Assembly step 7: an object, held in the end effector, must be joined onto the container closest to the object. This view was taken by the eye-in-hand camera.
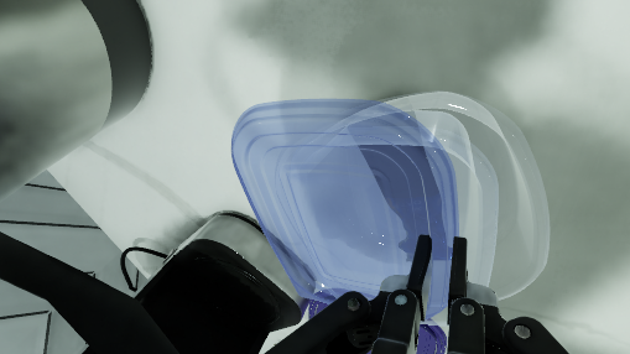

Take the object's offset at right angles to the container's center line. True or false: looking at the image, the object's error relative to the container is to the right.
False
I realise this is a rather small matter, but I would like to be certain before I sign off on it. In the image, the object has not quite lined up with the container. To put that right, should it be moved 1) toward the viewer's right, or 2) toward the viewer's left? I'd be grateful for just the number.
1
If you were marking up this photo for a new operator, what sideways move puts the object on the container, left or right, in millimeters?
Right, 26.3 mm
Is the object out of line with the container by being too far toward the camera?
Yes
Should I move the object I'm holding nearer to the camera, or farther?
I should move it farther.
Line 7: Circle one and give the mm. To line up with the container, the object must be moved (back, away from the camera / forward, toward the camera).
Back, away from the camera, 9.0 mm
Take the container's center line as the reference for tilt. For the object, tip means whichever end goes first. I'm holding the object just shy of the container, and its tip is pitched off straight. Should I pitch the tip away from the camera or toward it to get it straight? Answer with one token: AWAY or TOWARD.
AWAY
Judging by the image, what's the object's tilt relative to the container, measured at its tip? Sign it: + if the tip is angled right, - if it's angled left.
2°
